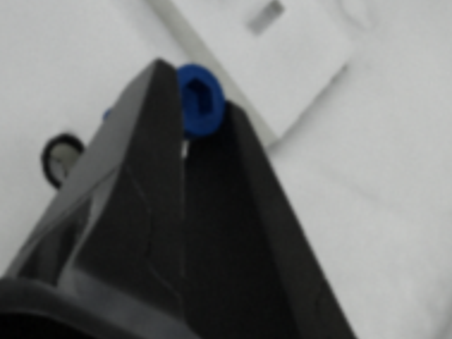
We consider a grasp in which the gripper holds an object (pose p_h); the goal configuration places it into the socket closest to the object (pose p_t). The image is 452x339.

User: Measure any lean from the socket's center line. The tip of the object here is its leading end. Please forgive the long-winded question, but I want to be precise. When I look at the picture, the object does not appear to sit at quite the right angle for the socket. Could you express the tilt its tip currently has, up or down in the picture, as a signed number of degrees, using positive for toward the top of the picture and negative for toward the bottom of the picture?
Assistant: +7.9°
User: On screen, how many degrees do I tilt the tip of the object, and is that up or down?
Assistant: 7.9°, down
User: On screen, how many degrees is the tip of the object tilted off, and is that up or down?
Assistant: 7.9°, up
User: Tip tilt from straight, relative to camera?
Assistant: 4.2° away from the camera.
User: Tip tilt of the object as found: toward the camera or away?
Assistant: As found, the tip is tilted 4.2° away from the camera.
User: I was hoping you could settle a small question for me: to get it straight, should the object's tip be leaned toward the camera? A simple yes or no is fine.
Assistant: Yes
